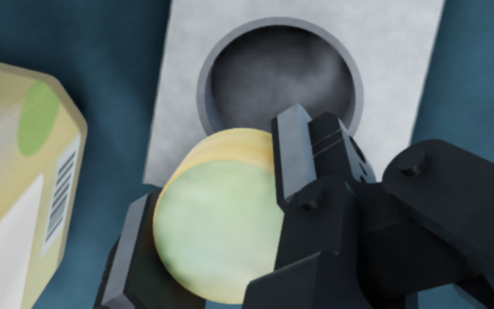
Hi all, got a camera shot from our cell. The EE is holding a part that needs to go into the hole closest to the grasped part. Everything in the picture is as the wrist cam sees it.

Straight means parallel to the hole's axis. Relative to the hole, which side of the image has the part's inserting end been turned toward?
Right

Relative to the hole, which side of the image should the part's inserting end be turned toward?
Left

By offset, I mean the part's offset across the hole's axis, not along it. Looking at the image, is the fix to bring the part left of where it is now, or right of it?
The fix is to bring it right.

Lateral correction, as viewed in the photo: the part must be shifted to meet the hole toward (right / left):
Right

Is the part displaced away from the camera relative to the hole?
Yes

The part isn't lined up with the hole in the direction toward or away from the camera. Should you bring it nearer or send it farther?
Nearer

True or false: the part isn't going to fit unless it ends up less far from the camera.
True

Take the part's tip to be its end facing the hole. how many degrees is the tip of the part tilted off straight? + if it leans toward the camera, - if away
-3°

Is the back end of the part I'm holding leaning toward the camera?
Yes.
